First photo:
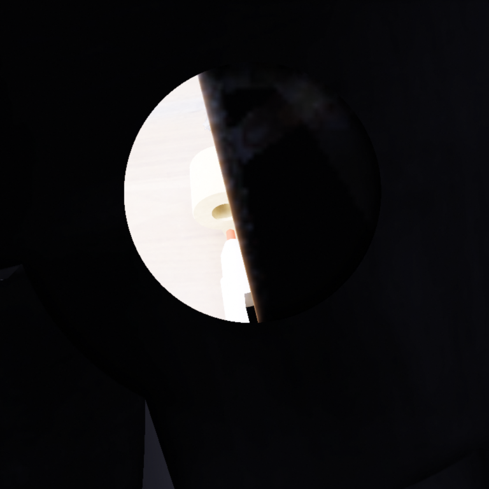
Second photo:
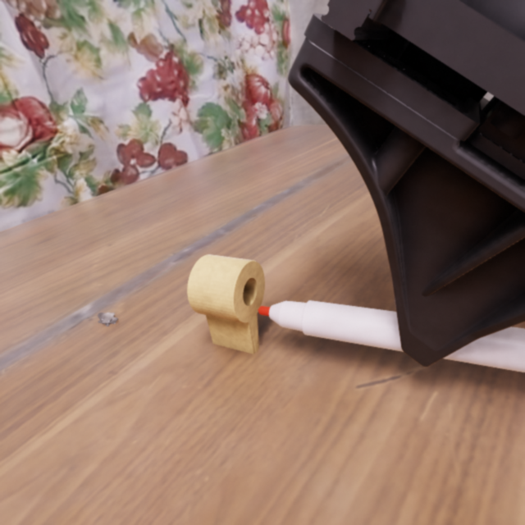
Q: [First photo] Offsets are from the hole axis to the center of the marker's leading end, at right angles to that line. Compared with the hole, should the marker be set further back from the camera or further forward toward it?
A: Further forward

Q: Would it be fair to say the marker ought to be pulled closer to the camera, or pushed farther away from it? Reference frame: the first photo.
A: pulled

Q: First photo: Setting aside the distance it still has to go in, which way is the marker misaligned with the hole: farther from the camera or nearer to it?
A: Farther

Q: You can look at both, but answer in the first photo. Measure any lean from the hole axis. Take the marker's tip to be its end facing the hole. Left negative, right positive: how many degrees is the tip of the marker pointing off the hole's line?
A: -2°

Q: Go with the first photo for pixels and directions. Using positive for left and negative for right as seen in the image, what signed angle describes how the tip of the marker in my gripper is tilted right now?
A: 2°
